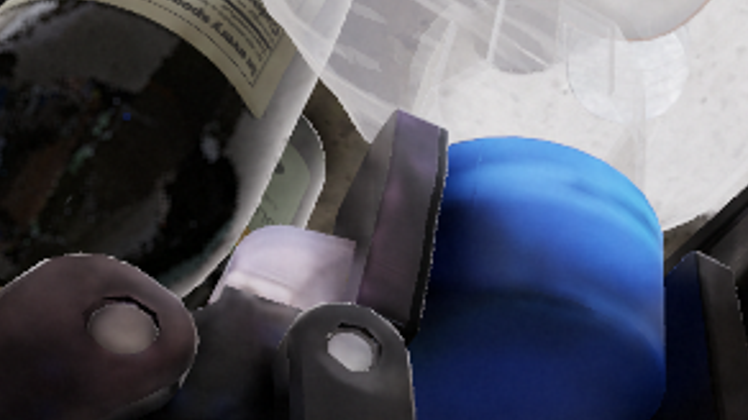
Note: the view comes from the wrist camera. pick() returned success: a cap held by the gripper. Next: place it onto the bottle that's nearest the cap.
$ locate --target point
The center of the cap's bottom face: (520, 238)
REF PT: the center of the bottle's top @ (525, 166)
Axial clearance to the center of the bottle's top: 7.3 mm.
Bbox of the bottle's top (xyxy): [404, 58, 646, 261]
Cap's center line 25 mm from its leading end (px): (502, 381)
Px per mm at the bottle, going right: 6.8
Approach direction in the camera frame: [0.02, -0.60, 0.80]
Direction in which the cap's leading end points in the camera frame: [0.05, -0.74, 0.67]
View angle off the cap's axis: 48°
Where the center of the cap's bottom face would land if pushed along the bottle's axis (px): (523, 209)
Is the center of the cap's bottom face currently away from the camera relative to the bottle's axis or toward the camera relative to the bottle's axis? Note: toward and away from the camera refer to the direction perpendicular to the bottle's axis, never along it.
Away
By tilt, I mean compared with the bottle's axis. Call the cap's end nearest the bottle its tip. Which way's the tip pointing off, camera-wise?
Toward the camera.
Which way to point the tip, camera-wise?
Away from the camera.
